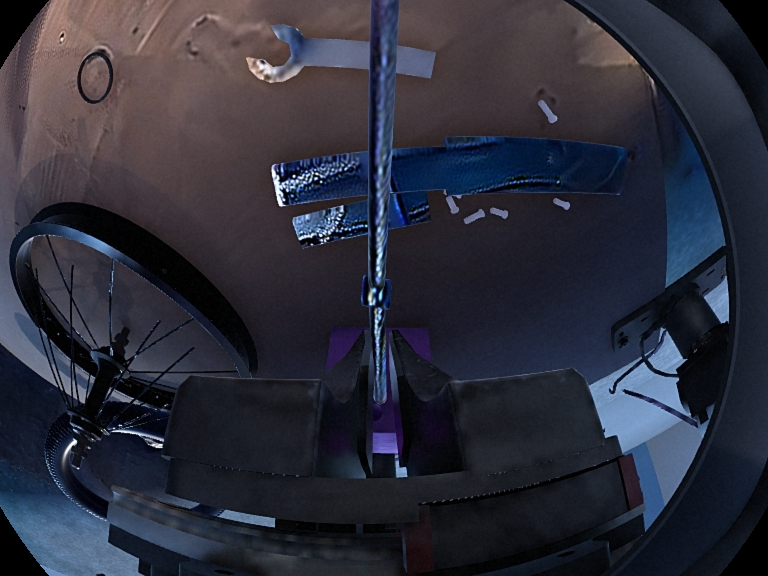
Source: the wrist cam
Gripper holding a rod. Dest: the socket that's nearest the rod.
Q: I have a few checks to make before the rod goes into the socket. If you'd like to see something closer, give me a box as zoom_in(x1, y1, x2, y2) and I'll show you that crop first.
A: zoom_in(330, 350, 430, 450)
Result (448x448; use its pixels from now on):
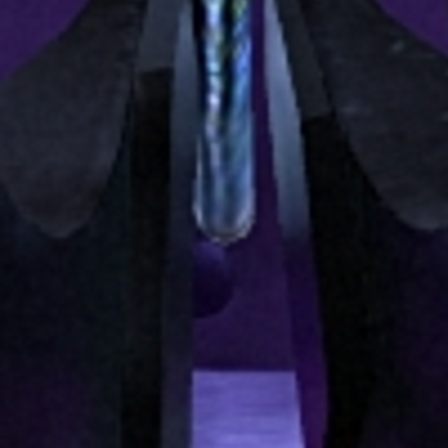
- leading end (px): (224, 214)
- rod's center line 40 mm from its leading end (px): (227, 65)
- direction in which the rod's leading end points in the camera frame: [-0.02, 0.72, 0.69]
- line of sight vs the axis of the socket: 22°
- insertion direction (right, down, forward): [0.00, 0.71, 0.70]
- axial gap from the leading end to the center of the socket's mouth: 9.7 mm
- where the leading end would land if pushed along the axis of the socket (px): (225, 241)
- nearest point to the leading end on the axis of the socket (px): (194, 253)
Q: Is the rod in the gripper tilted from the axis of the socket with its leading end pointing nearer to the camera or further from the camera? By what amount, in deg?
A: nearer, 1°
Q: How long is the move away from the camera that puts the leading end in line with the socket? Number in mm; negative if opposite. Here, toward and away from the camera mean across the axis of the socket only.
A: -5.7
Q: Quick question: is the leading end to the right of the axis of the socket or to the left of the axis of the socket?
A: right
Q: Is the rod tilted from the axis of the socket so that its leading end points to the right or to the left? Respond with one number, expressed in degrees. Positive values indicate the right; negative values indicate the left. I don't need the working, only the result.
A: -1
